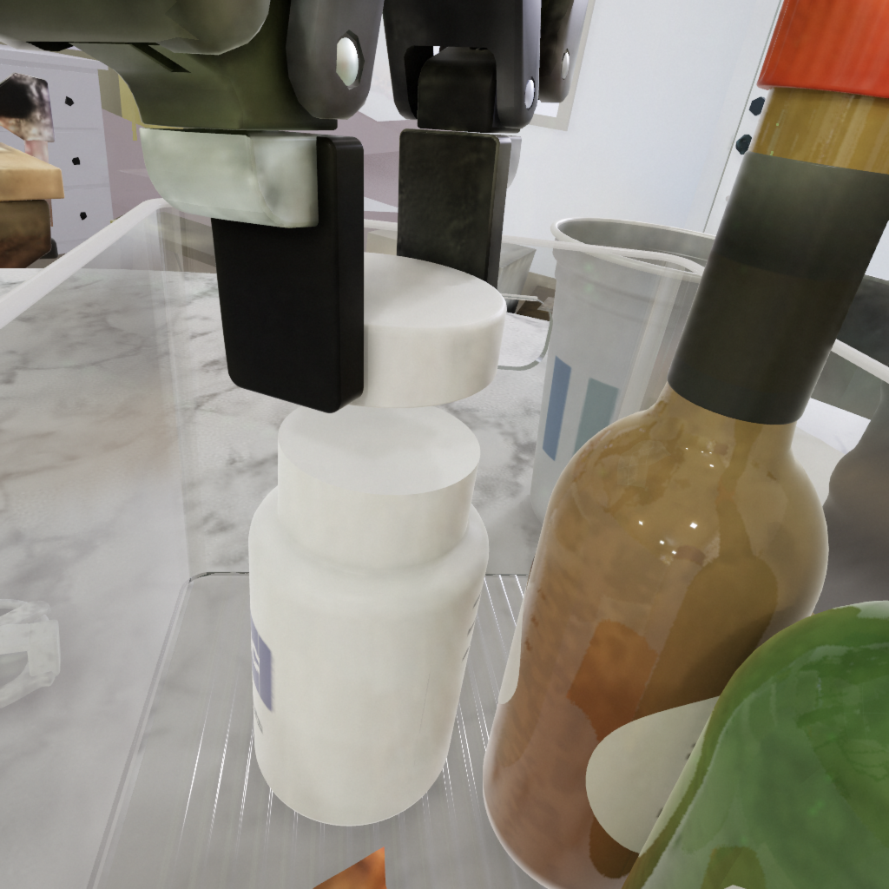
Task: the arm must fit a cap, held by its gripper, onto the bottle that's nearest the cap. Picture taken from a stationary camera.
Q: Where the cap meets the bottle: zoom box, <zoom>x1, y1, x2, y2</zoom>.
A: <zoom>190, 220, 560, 590</zoom>
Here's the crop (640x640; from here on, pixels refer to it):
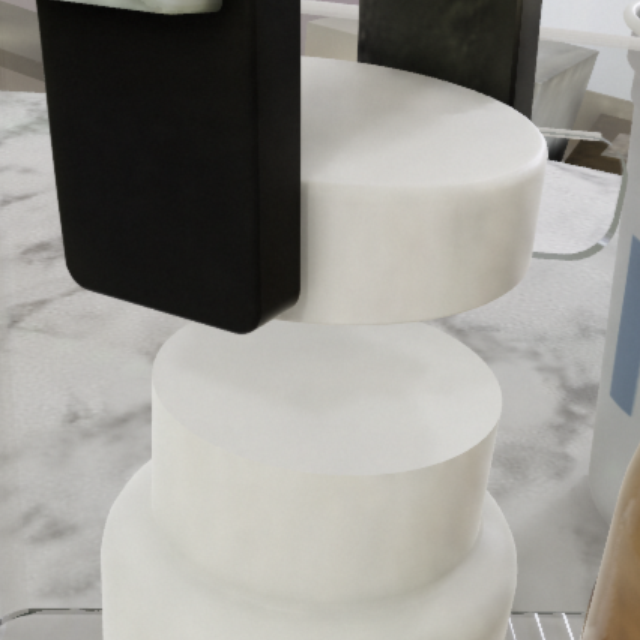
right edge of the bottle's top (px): (504,391)
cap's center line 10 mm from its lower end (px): (327,143)
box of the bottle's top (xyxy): [151, 299, 502, 474]
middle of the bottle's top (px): (331,375)
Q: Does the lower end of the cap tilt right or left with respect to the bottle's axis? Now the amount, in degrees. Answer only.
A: 0 deg
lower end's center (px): (320,231)
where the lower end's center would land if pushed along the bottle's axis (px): (309,366)
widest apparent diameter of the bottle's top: 351 px
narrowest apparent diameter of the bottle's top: 170 px
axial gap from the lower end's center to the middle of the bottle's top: 17.0 mm
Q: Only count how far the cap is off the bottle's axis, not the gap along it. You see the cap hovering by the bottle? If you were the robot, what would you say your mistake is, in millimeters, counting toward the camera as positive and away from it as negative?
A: -1.7 mm
